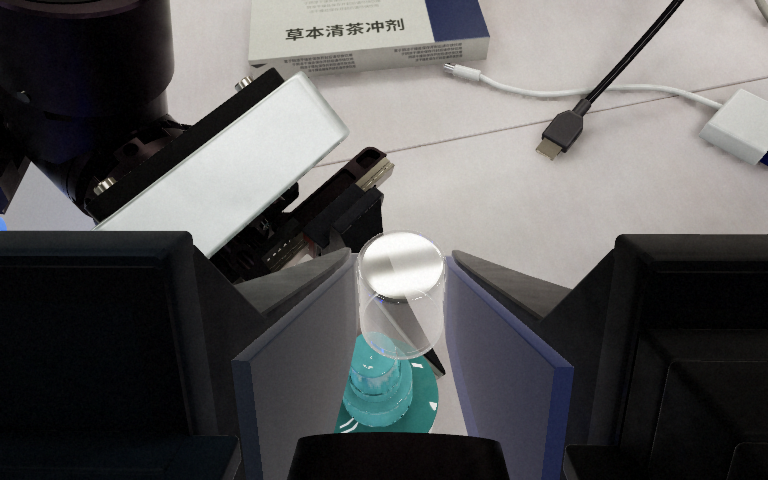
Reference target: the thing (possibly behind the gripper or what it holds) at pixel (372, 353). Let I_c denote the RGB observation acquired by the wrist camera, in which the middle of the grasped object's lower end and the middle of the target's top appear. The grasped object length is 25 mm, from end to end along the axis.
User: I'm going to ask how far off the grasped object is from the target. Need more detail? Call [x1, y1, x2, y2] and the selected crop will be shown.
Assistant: [290, 220, 510, 440]
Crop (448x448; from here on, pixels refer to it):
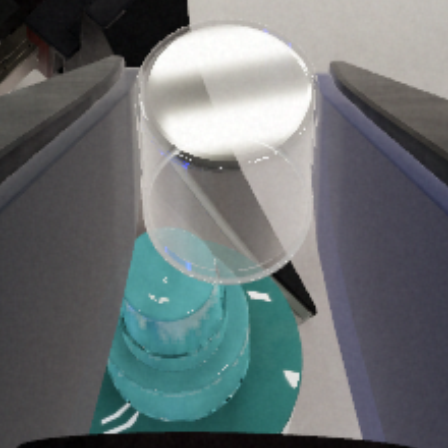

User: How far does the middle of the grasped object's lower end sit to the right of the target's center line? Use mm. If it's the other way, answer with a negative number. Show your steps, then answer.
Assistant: Bottom at (227, 205), target at (167, 272)
Gap along the axis ≈ 28.8 mm
Pushed straight on, it lands at (228, 279)
Its miss has a component of 60.1 px to the right
Scale that way ≈ 6.79 px/mm
Offset = 60.1 / 6.79 = 8.9 mm
Final answer: 8.9

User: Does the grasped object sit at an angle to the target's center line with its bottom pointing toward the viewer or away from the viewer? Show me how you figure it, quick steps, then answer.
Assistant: Bottom at (227, 205)
20 mm back along its center line: (226, 115)
If it were straight, that would be at (226, 134)
The difference has a component of 19.3 px away from the viewer
At about 8.51 px/mm, that's 19.3 / 8.51 = 2.3 mm
Its tail end leans asin(2.3 / 20) = 7° that way, so its bottom points toward the viewer
Final answer: Toward

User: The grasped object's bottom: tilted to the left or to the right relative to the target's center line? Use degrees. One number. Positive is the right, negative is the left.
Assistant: -1

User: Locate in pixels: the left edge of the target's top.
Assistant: (117, 277)

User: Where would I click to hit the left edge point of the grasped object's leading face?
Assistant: (143, 213)

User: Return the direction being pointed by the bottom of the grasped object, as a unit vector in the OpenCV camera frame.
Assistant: [0.03, 0.61, 0.79]
